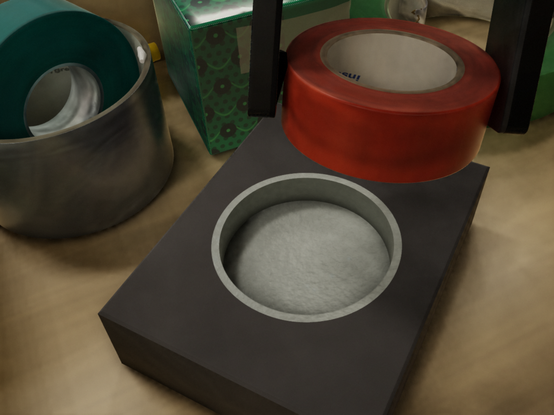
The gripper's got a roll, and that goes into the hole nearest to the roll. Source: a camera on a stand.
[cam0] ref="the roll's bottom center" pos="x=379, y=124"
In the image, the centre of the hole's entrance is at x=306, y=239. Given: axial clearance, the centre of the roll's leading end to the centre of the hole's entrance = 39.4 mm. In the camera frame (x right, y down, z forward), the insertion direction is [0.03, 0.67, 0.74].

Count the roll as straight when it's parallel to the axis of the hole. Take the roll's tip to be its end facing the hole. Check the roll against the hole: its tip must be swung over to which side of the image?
Right
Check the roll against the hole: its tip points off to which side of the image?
Left
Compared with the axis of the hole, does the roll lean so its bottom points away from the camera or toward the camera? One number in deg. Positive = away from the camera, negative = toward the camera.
-9
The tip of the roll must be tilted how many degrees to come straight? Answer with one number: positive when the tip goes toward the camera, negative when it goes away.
-9°
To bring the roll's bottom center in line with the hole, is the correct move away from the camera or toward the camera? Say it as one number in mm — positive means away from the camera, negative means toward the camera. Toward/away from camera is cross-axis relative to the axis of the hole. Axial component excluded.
-10
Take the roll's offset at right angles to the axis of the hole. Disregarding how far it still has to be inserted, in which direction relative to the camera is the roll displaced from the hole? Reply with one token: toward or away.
away
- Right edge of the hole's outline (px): x=394, y=245
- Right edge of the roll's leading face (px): x=480, y=134
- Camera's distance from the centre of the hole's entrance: 18.3 cm
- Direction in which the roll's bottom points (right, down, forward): [-0.05, 0.77, 0.63]
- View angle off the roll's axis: 60°
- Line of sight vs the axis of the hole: 39°
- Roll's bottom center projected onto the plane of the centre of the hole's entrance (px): x=368, y=220
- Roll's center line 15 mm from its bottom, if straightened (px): x=385, y=78
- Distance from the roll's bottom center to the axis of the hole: 21 mm
